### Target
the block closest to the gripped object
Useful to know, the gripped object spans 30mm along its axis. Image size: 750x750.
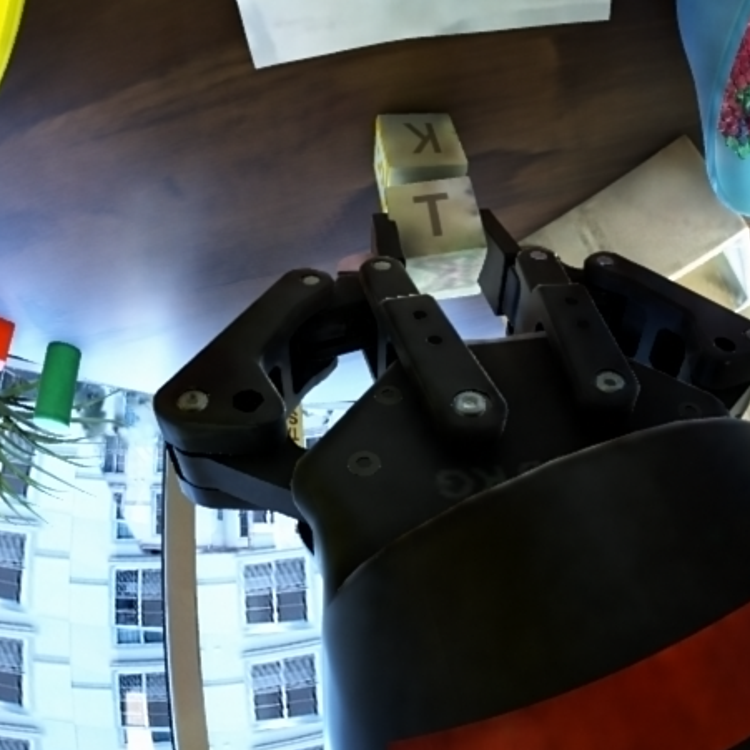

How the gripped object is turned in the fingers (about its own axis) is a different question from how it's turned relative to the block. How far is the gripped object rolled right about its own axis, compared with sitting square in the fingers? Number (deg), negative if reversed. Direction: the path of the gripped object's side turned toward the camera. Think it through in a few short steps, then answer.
Across its leading end, its midline runs from (387, 212) to (467, 202)
Square in the fingers, that would run from (387, 209) to (467, 206)
So it's rolled about 8° left
Final answer: -8
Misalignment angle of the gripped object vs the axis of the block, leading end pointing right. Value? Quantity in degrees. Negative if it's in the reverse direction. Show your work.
Leading end at (427, 207)
30 mm back along its center line: (440, 277)
If it were straight, that would be at (444, 276)
The difference has a component of 4.3 px left
At about 3.03 px/mm, that's 4.3 / 3.03 = 1.4 mm
Its tail end leans asin(1.4 / 30) = 3° that way, so its leading end points right
Final answer: 3
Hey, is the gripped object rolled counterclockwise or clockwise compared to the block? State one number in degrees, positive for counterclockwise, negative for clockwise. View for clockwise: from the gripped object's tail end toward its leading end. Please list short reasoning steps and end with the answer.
Across its leading end, its midline runs from (387, 212) to (467, 202)
Matched to the block, that would run from (387, 208) to (467, 206)
So it's rolled about 9° counterclockwise
Final answer: 9
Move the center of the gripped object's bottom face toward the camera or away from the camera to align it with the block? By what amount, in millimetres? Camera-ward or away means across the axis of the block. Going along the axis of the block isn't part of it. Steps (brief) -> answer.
Leading end at (427, 207), block at (425, 193)
Gap along the axis ≈ 5.8 mm
Pushed straight on, it lands at (424, 196)
Its miss has a component of 2.6 px away from the camera
Scale that way ≈ 1.73 px/mm
Offset = 2.6 / 1.73 = 1.5 mm
Final answer: 1.5 mm toward
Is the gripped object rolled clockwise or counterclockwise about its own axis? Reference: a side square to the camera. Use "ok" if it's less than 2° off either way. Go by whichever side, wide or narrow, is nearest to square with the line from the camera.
Clockwise
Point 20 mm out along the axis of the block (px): (436, 236)
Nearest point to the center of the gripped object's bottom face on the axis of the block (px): (428, 204)
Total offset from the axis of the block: 1.6 mm
